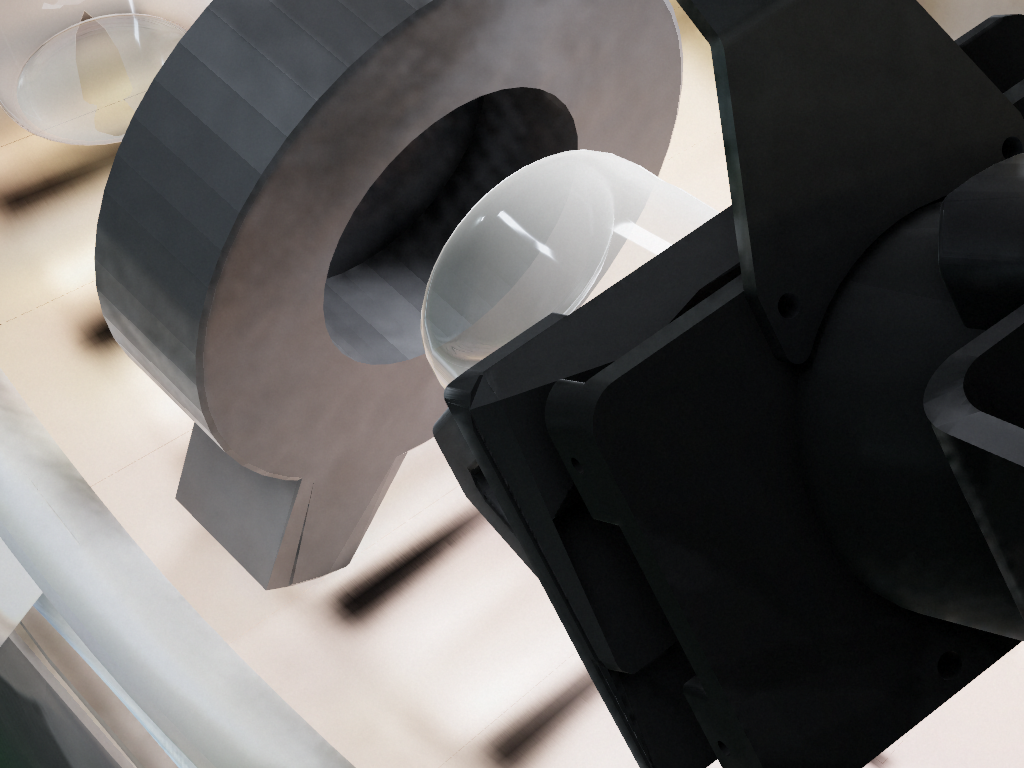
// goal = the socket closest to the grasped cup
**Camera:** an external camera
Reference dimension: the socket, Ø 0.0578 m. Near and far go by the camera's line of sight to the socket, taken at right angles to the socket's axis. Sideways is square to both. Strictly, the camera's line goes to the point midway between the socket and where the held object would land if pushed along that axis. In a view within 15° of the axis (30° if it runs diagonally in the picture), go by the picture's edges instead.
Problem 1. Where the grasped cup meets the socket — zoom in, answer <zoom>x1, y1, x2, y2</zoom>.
<zoom>120, 0, 730, 610</zoom>
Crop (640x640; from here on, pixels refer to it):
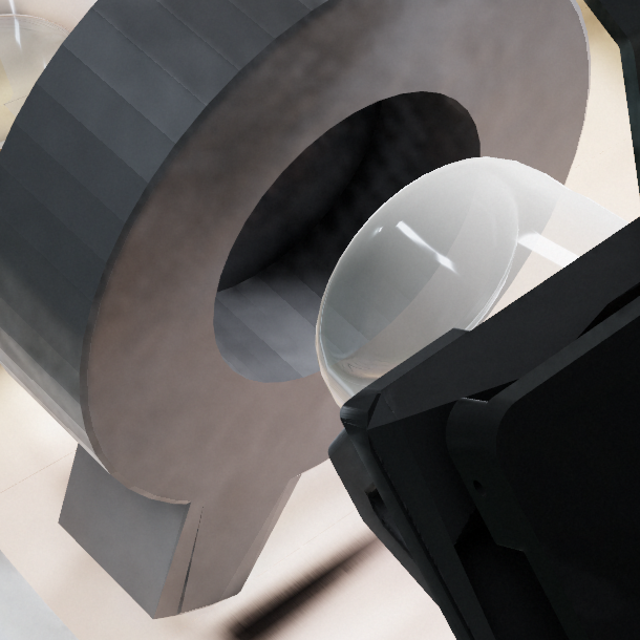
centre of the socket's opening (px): [350, 240]
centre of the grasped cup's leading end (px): [422, 274]
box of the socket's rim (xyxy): [213, 92, 480, 382]
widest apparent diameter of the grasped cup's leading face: 283 px
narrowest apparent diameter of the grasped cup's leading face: 159 px
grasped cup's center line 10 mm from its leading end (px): [461, 308]
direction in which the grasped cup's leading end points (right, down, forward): [-0.62, -0.56, 0.54]
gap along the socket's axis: 14.9 mm
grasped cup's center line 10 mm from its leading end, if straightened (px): [463, 309]
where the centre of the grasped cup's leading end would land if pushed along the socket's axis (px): [363, 223]

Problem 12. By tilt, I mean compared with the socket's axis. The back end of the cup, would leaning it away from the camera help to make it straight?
Yes
